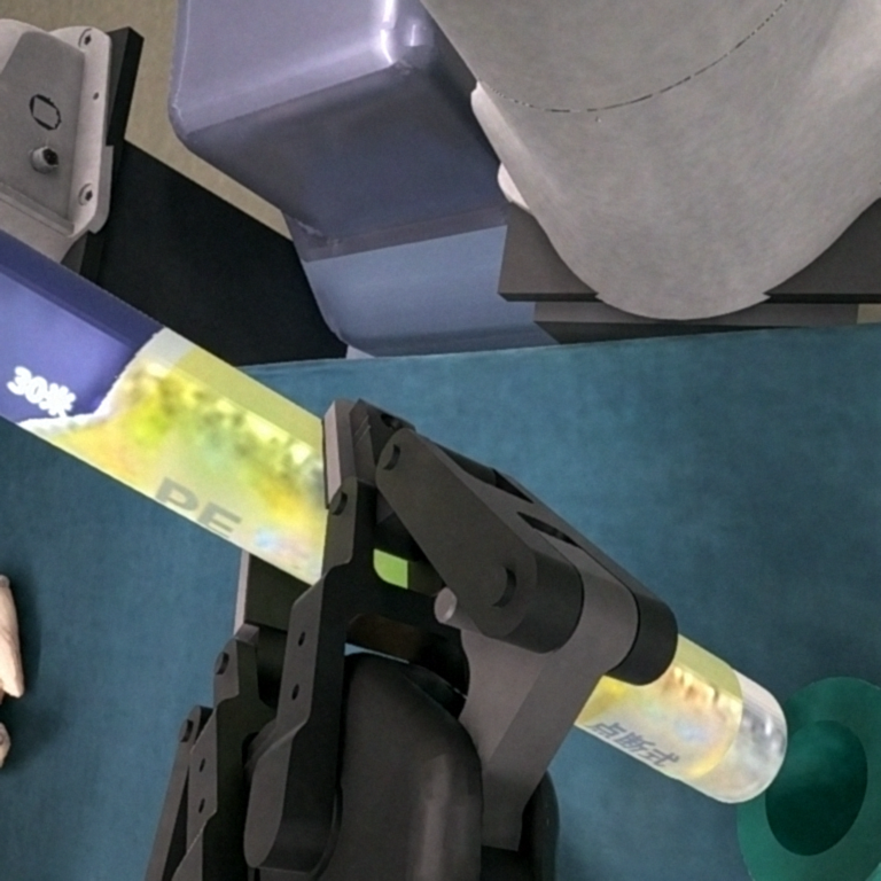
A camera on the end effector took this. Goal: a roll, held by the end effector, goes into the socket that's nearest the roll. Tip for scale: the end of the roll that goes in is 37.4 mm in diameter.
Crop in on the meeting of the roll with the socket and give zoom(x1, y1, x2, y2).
zoom(491, 491, 881, 881)
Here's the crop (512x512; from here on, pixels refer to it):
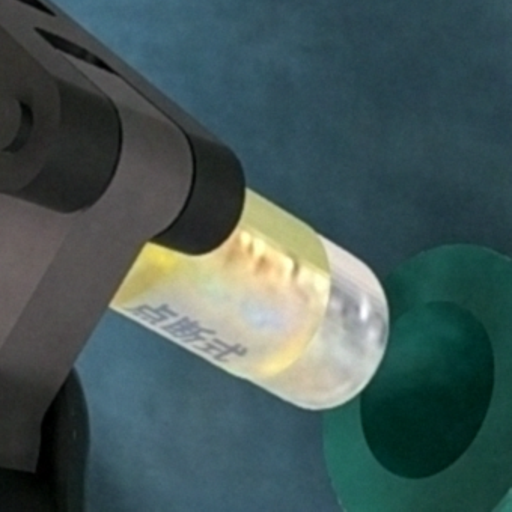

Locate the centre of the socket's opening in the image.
(422, 384)

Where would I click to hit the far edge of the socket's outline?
(371, 355)

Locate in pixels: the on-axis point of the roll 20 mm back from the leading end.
(263, 295)

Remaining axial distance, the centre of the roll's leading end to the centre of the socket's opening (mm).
14.5 mm

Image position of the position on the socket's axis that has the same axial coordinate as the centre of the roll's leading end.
(365, 352)

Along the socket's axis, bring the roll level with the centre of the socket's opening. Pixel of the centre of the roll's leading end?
(381, 362)

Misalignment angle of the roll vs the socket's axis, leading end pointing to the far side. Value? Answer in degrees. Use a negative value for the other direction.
12

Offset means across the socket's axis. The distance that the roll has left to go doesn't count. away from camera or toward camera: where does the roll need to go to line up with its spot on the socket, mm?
toward camera, 15.1 mm
